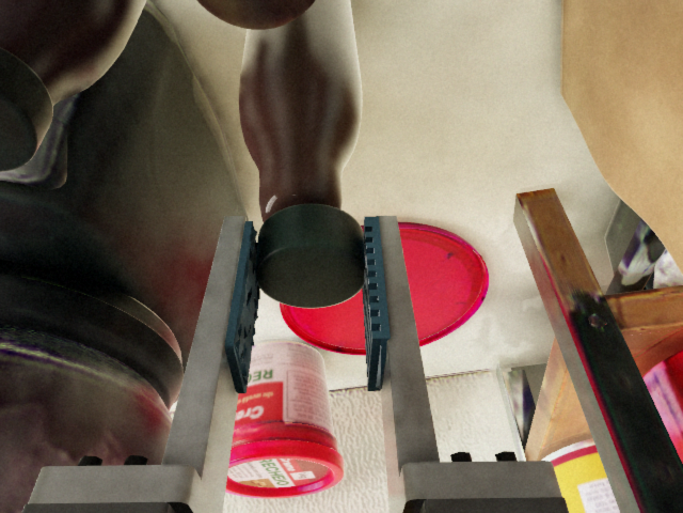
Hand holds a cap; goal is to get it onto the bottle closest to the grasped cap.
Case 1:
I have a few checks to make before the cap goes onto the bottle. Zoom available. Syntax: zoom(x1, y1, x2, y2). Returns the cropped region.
zoom(230, 120, 410, 300)
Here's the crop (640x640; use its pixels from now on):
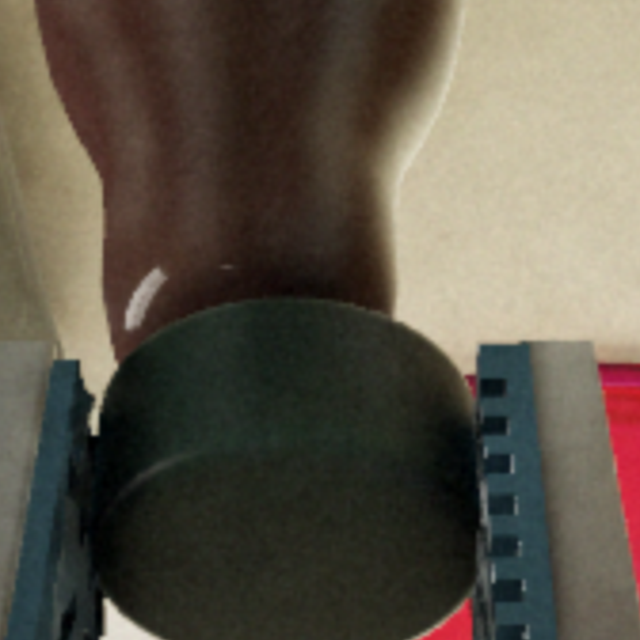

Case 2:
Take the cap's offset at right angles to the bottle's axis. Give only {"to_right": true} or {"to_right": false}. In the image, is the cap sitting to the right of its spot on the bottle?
{"to_right": true}

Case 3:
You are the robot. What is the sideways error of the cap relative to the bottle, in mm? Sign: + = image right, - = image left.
+3 mm

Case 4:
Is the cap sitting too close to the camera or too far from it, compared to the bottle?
Too close

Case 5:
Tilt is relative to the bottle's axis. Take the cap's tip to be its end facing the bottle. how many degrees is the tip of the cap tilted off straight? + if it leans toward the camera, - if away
+2°
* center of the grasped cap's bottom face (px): x=289, y=423
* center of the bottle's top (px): x=251, y=360
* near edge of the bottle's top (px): x=249, y=273
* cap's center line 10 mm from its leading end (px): x=289, y=518
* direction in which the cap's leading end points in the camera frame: [-0.04, -0.79, 0.61]
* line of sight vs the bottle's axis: 46°
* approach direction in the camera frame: [-0.05, -0.77, 0.64]
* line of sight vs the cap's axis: 50°
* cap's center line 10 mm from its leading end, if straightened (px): x=290, y=515
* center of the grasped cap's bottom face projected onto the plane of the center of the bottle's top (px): x=287, y=333
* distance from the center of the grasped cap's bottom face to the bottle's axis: 5 mm
